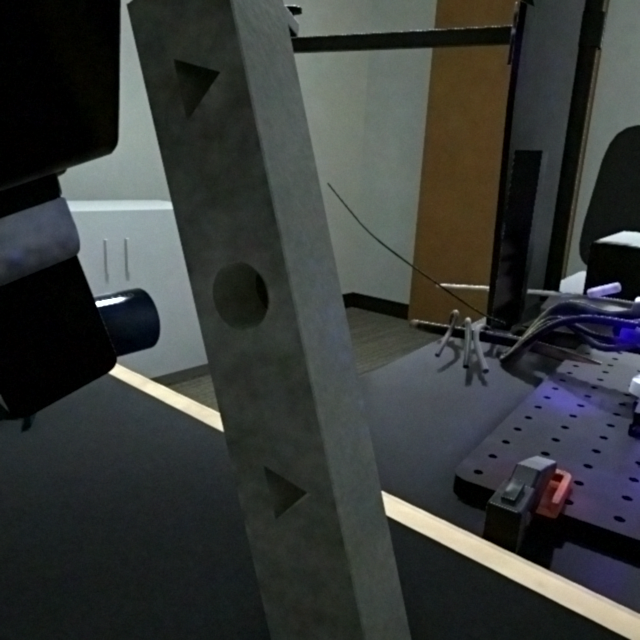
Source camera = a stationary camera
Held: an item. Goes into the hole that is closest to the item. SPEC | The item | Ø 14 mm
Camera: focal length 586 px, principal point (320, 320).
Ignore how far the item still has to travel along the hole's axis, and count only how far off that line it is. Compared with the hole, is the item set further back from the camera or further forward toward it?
Further back
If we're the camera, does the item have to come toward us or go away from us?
toward us
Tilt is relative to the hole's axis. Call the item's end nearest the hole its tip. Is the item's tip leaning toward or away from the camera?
It's leaning toward the camera.
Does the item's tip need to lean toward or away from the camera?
It needs to lean away from the camera.
